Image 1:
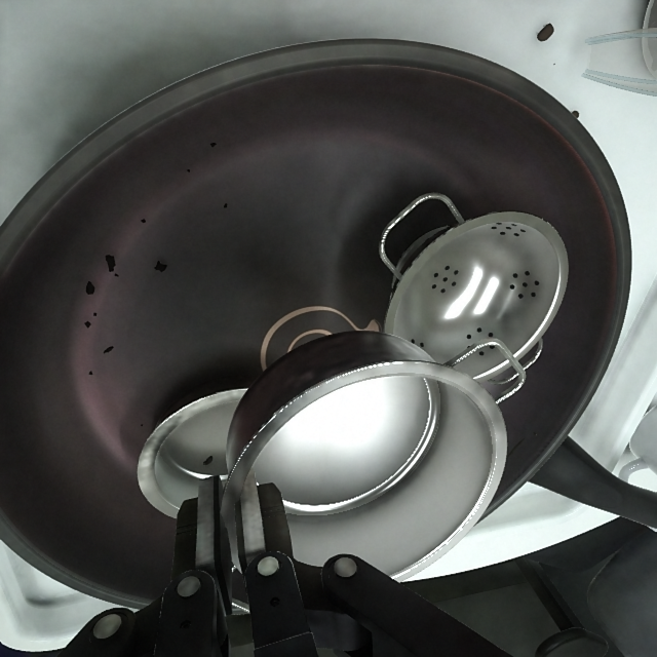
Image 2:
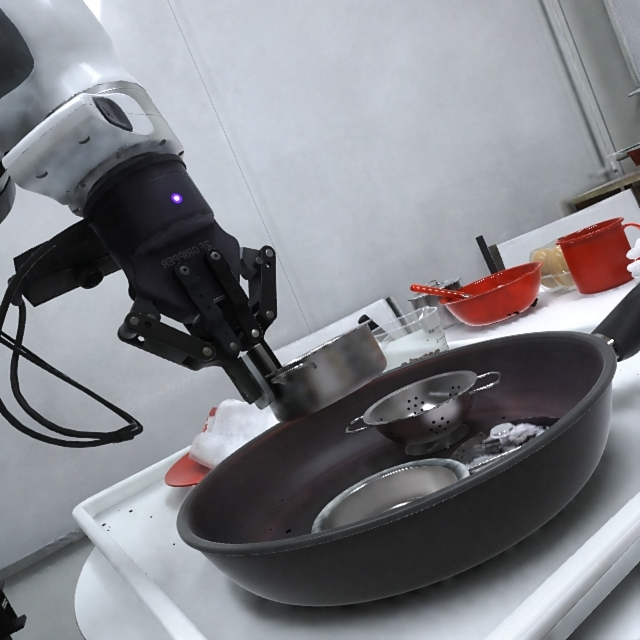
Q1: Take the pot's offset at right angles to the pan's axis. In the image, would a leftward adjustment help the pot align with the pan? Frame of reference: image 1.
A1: No
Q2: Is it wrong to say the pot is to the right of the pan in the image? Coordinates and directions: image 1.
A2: Yes
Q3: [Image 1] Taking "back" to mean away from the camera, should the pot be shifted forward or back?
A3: back
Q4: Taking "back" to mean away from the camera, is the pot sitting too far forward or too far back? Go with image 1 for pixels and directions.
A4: too far forward
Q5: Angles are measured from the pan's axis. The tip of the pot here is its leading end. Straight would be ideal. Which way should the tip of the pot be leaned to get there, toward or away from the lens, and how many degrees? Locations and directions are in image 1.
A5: Toward the lens, 7°
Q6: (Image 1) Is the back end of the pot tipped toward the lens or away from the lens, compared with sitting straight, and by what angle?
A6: Toward the lens, 7°
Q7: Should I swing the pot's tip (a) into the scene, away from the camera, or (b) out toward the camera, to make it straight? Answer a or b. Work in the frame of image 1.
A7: b
